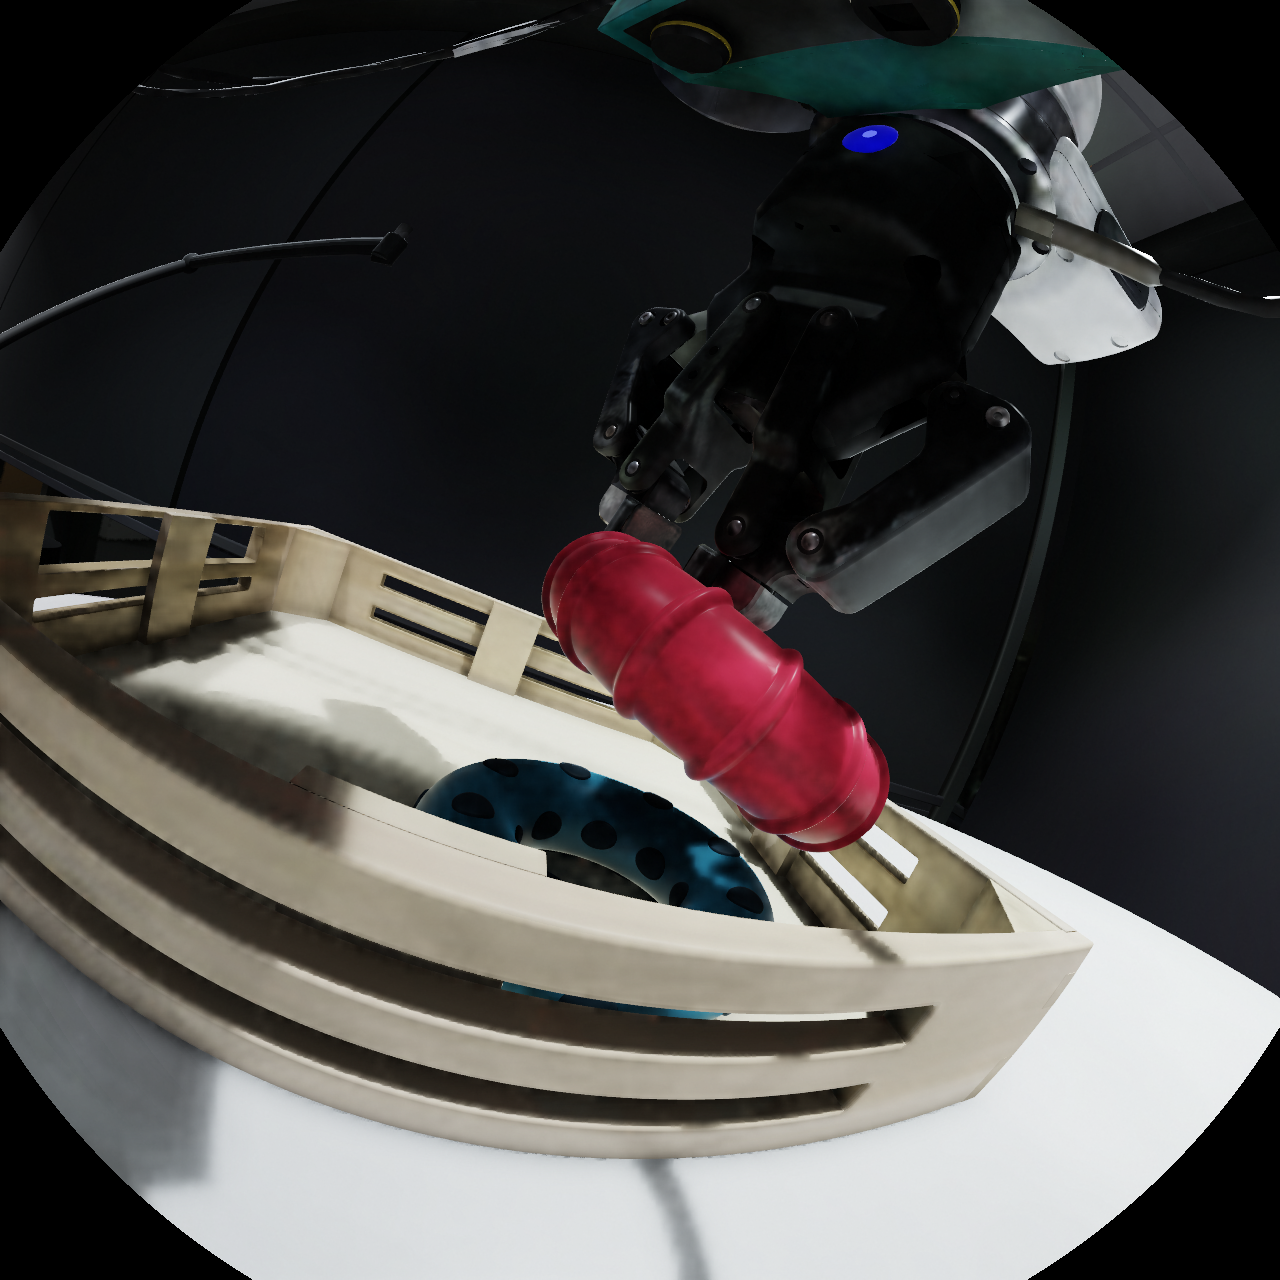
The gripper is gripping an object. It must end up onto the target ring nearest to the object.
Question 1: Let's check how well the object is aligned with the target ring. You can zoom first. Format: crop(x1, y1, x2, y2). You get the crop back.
crop(250, 520, 900, 1170)
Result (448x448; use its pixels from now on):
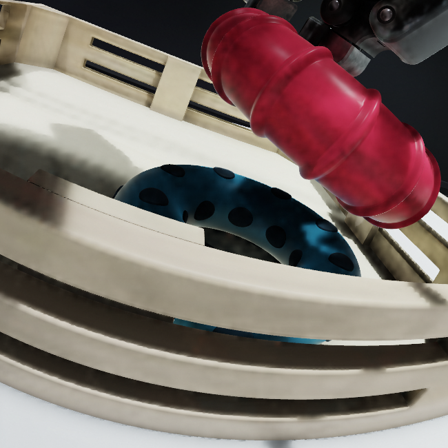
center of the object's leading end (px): (293, 148)
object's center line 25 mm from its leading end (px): (340, 94)
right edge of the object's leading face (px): (377, 221)
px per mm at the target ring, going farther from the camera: 1.1
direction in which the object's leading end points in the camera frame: [-0.66, 0.75, 0.02]
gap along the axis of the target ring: 26.9 mm
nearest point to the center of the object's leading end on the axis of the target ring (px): (282, 146)
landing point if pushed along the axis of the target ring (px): (264, 213)
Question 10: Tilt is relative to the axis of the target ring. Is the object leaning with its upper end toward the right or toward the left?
Its upper end is leaning toward the right.
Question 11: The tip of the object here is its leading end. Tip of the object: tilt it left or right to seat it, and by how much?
Right by 18.3°
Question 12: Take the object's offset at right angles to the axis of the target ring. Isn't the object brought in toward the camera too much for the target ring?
No
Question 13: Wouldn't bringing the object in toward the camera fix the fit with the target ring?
Yes
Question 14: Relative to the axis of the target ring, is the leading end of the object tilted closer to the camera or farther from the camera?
closer
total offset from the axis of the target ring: 5.3 mm
